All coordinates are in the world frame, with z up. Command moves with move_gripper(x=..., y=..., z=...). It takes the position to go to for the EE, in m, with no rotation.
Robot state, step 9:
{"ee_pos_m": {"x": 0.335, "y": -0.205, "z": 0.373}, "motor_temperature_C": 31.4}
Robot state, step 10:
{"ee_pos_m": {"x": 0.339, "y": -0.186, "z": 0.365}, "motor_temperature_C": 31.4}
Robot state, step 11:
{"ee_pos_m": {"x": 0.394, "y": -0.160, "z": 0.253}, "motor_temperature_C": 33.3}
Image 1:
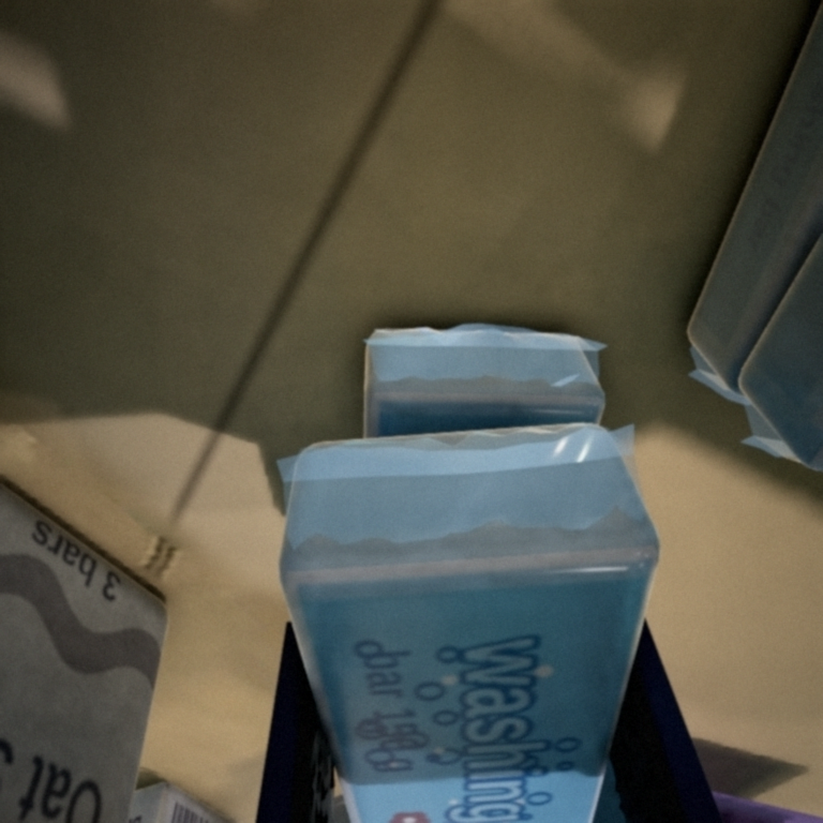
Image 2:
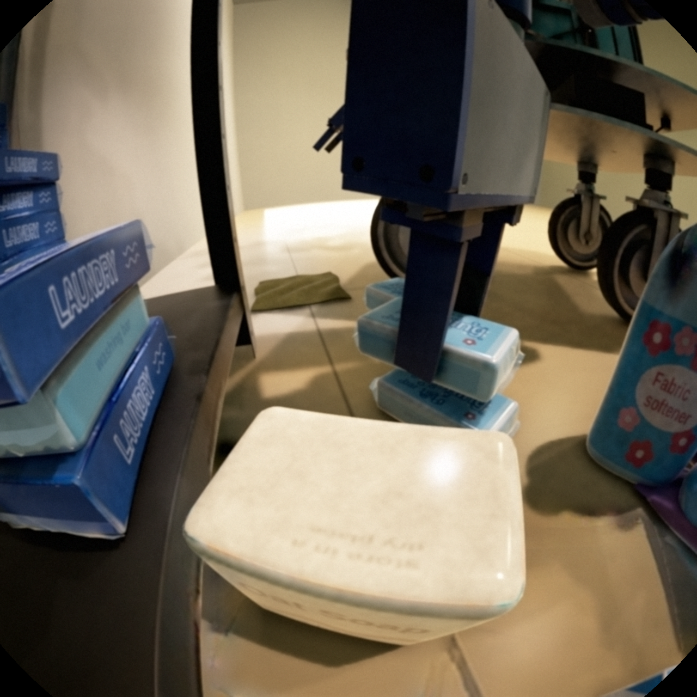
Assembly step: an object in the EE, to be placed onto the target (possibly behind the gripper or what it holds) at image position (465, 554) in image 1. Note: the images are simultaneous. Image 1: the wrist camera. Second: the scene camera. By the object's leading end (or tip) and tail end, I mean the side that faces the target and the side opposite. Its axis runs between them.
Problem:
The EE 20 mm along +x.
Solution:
move_gripper(x=0.414, y=-0.160, z=0.253)
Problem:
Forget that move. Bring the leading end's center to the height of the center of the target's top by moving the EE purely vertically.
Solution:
move_gripper(x=0.394, y=-0.160, z=0.230)
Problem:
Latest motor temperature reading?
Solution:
33.3 C
